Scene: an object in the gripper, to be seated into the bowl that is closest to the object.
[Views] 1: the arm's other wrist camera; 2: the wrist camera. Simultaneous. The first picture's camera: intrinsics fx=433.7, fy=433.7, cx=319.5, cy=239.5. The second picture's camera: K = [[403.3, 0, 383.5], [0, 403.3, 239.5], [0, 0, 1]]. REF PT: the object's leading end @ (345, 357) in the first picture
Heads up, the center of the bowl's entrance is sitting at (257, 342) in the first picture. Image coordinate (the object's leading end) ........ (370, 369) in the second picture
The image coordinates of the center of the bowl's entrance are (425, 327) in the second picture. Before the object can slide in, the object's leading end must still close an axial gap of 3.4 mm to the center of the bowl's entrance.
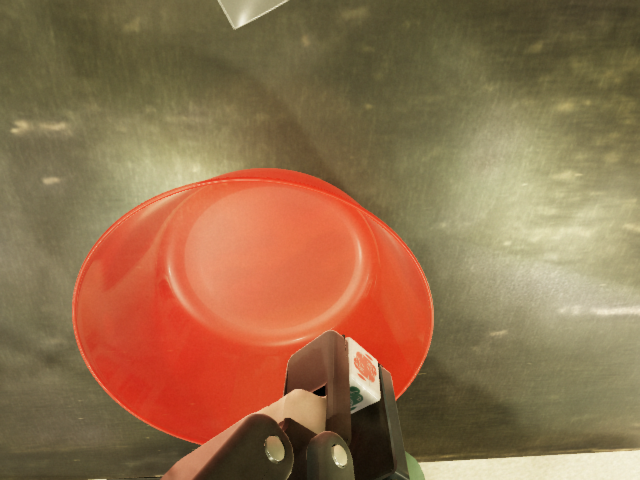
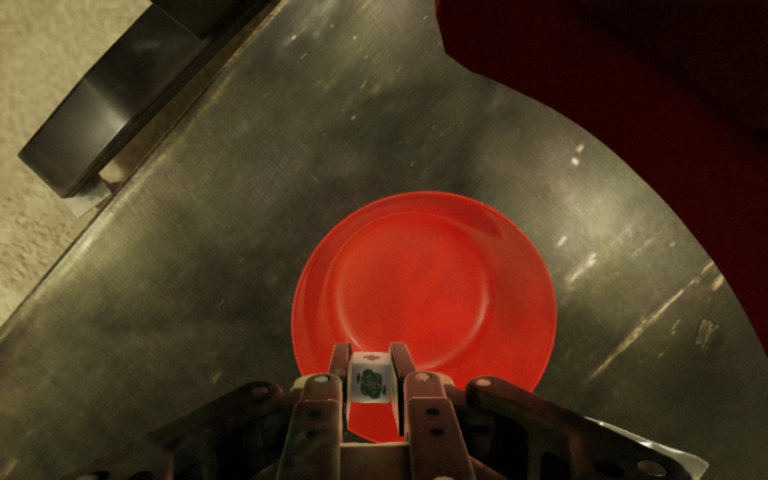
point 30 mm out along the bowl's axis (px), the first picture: (248, 418)
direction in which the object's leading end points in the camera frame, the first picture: [0.04, -0.57, 0.82]
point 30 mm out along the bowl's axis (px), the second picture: (437, 357)
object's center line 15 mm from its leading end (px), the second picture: (371, 383)
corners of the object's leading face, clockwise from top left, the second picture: (353, 350), (389, 351), (387, 387), (351, 387)
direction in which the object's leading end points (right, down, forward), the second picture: [-0.05, -0.05, 1.00]
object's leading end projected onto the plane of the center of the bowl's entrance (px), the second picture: (370, 365)
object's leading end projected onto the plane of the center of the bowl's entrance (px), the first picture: (344, 350)
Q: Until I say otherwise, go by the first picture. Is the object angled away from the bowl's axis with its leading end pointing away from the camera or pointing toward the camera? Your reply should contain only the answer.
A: toward
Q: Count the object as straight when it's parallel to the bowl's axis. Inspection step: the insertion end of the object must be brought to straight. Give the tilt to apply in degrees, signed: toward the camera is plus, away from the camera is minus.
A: -4.5°
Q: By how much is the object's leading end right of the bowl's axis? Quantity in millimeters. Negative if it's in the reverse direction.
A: +29.8
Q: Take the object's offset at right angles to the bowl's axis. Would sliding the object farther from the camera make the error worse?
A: Yes
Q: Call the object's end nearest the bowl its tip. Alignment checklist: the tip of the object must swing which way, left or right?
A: left
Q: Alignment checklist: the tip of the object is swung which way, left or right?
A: right
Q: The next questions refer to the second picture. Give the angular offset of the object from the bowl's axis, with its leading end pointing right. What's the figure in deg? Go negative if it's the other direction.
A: -1.3
